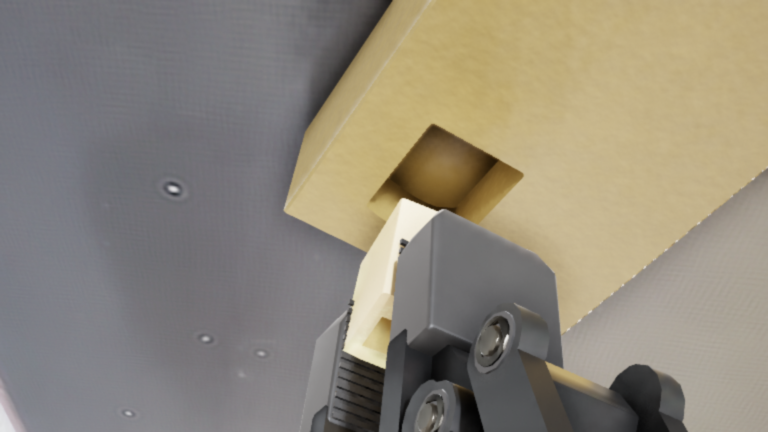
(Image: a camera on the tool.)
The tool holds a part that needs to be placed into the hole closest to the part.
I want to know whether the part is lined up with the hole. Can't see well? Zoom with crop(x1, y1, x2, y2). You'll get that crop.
crop(280, 40, 590, 350)
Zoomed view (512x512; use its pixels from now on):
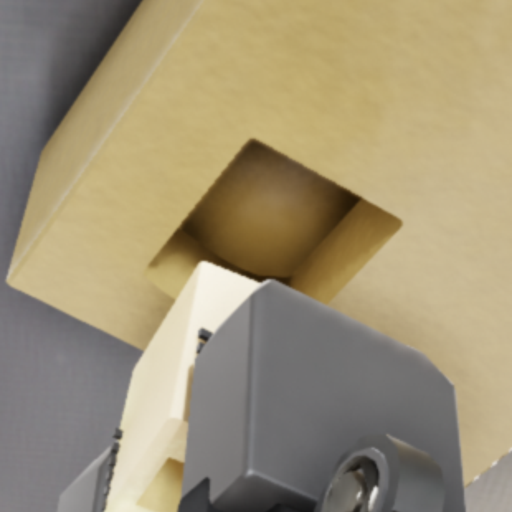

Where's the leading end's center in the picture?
(236,349)

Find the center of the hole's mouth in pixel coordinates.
(264,254)

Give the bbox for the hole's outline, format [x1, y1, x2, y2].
[146, 140, 396, 346]

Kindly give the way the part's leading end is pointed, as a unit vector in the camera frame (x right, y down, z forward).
[0.15, -0.71, 0.69]

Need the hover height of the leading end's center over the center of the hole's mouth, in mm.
7.1

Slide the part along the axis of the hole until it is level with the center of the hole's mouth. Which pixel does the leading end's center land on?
(240,292)

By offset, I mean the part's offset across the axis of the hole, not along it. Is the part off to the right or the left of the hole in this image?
The left

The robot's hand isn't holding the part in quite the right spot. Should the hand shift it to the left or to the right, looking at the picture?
It should shift it to the right.

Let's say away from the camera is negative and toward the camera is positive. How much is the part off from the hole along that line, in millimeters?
-4.5 mm

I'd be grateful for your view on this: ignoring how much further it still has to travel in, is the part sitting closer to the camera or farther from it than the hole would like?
farther

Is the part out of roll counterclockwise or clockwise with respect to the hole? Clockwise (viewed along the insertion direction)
counterclockwise

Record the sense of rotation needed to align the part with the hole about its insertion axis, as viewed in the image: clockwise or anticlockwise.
clockwise

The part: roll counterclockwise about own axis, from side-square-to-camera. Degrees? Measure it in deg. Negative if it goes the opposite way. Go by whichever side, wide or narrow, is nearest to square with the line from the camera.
-18

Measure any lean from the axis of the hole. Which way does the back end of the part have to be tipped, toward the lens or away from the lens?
Toward the lens

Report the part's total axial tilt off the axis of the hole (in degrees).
6
